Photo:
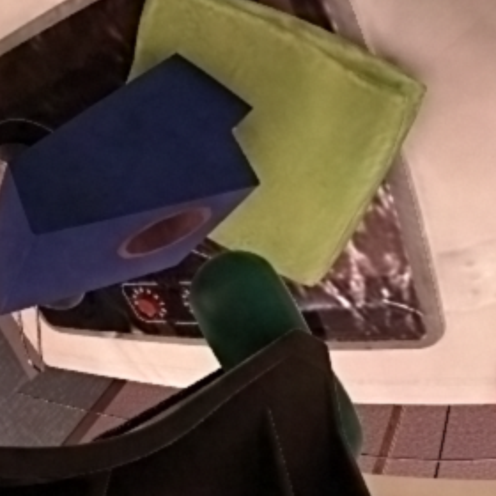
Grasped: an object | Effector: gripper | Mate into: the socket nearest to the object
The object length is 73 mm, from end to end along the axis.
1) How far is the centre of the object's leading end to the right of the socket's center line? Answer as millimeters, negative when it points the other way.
9.9
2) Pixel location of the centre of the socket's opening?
x=165, y=233
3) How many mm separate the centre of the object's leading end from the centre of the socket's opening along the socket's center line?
16.5 mm
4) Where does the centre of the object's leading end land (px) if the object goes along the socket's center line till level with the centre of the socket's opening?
x=188, y=206
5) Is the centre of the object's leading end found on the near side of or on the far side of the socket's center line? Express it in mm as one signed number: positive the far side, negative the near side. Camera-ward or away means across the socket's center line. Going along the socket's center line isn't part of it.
-14.4
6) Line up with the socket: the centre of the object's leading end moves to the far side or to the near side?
far side
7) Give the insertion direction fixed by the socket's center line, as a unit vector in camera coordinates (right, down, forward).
[-0.43, -0.83, 0.36]
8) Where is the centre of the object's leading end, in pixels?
x=213, y=256
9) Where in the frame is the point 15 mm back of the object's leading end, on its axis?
x=239, y=303
